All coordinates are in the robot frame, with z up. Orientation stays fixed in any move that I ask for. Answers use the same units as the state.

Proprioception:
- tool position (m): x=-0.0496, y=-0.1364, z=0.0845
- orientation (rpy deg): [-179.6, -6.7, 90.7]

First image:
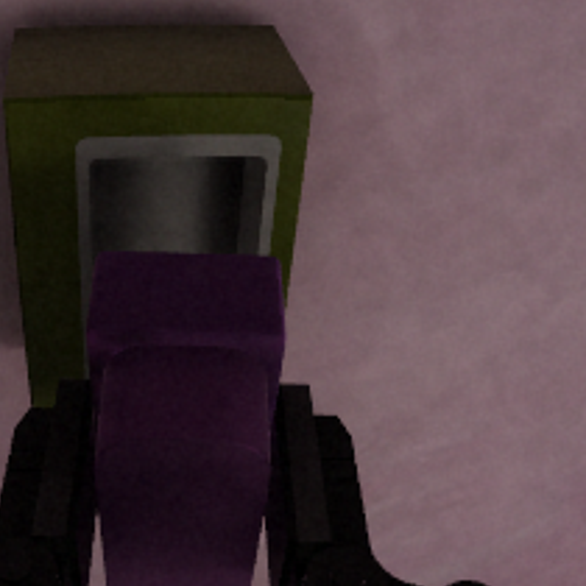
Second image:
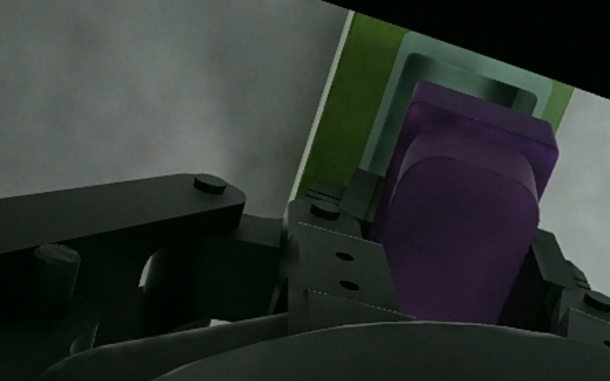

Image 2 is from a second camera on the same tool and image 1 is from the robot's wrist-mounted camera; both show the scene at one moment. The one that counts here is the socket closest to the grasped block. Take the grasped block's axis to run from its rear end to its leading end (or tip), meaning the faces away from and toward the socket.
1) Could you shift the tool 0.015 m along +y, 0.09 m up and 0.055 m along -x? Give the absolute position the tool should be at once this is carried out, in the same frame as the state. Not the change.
x=-0.1046, y=-0.1214, z=0.1745
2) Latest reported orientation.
[-179.6, -6.7, 90.7]
